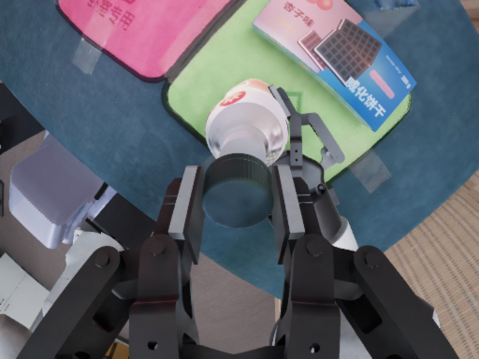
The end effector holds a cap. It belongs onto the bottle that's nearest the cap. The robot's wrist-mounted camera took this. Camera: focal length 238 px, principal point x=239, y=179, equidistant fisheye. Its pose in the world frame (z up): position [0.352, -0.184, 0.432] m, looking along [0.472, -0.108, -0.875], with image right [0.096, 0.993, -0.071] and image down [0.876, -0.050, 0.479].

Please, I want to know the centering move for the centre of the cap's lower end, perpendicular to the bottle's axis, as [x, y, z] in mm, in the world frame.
[0.7, 0.5, 0.0]
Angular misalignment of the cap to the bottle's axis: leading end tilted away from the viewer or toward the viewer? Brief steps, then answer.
Leading end at x=238, y=180
10 mm back along its center line: x=237, y=195
If it were straight, that would be at x=236, y=191
The difference has a component of 3.5 px away from the viewer
At about 1.93 px/mm, that's 3.5 / 1.93 = 1.8 mm
Its tail end leans asin(1.8 / 10) = 10° that way, so its leading end points toward the viewer
=> Toward
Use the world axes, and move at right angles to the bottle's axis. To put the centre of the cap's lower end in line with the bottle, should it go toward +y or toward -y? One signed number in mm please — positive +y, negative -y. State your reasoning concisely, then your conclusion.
Move to the right ≈ 0.6 mm, along [0.23, 0.97, 0.00]
Move away from the viewer ≈ 0.6 mm, along [0.97, -0.23, 0.00]
y: 0.6 × 0.97 + 0.6 × -0.23 = 0.4 mm
=> 0.4
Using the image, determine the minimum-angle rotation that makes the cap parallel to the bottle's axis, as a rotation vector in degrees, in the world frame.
[3, -11, 0]
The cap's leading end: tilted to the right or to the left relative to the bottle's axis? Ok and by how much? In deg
5° left
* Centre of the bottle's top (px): x=242, y=160
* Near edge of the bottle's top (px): x=245, y=138
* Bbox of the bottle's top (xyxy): [218, 137, 266, 181]
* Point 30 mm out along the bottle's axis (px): x=238, y=187
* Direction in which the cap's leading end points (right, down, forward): [0.01, -0.64, 0.77]
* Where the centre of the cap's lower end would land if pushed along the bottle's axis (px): x=241, y=159
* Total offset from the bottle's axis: 0.9 mm
